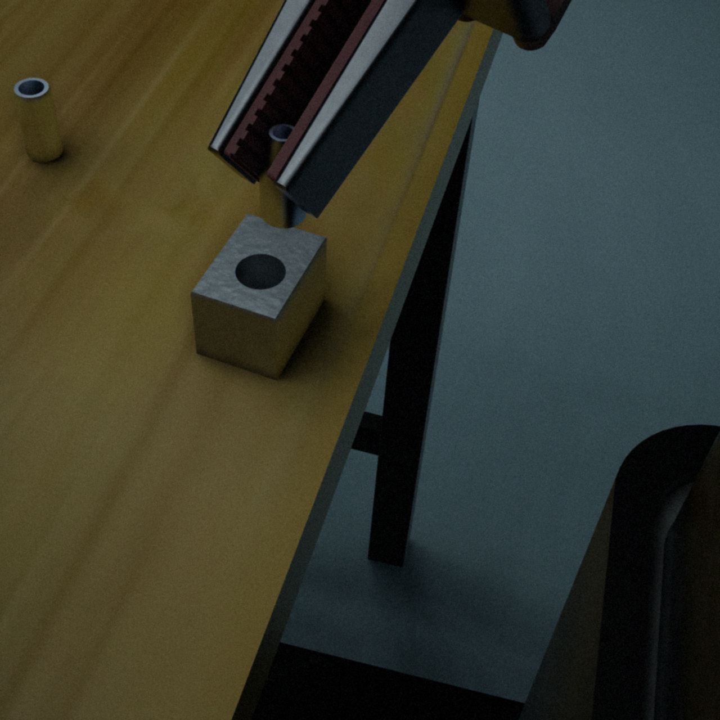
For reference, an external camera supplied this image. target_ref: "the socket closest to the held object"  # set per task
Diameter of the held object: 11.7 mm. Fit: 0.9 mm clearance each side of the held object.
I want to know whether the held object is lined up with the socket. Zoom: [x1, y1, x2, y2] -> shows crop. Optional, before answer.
[110, 70, 400, 360]
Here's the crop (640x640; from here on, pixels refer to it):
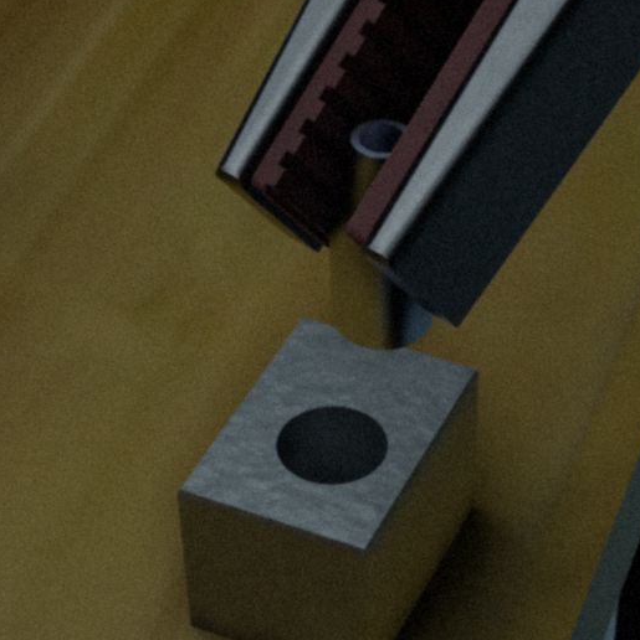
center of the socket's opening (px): (332, 444)
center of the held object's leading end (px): (383, 317)
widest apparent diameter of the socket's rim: 112 px
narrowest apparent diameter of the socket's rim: 78 px
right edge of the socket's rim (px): (388, 444)
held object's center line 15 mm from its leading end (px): (382, 213)
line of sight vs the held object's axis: 49°
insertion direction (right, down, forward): [-0.05, 0.65, 0.76]
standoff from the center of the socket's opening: 23.5 mm
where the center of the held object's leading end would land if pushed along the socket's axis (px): (384, 462)

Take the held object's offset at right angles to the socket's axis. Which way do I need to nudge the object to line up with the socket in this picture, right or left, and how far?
Left, 6.3 mm

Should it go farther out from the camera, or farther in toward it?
Farther out from the camera, 3.3 mm.
